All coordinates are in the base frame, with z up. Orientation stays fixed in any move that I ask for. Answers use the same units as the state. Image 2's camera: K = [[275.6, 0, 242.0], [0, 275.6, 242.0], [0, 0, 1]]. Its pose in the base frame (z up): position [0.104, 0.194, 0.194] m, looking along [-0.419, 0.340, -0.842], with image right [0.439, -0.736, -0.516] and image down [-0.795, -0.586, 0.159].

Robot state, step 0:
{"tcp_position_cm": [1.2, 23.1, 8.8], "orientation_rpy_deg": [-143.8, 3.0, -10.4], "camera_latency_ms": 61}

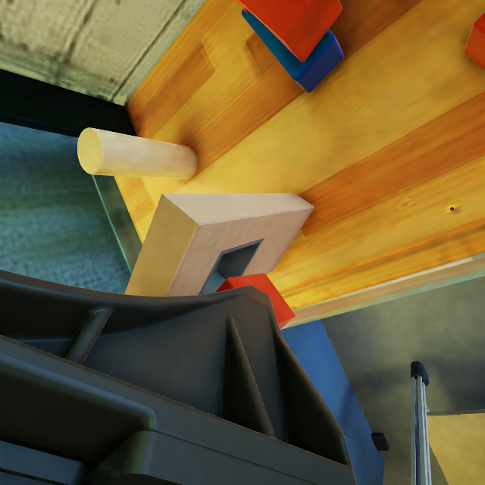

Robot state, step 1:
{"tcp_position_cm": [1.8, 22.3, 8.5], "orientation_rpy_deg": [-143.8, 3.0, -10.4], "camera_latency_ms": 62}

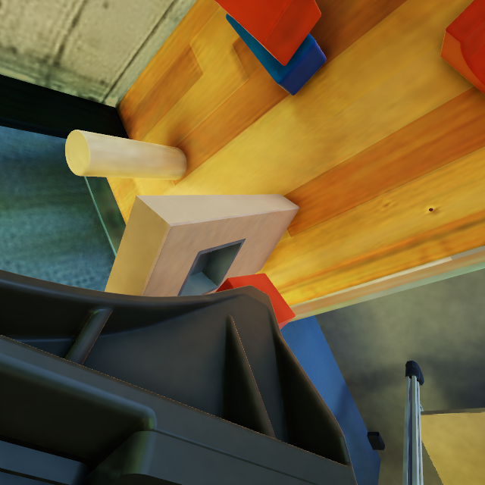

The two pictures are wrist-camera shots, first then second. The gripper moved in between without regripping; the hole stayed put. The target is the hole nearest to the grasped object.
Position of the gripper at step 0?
[1.2, 23.1, 8.8]
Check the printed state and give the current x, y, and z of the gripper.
[1.8, 22.3, 8.5]
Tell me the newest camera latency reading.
62 ms
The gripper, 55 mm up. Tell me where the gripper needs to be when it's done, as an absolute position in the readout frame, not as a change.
[1.8, 22.3, 14.0]
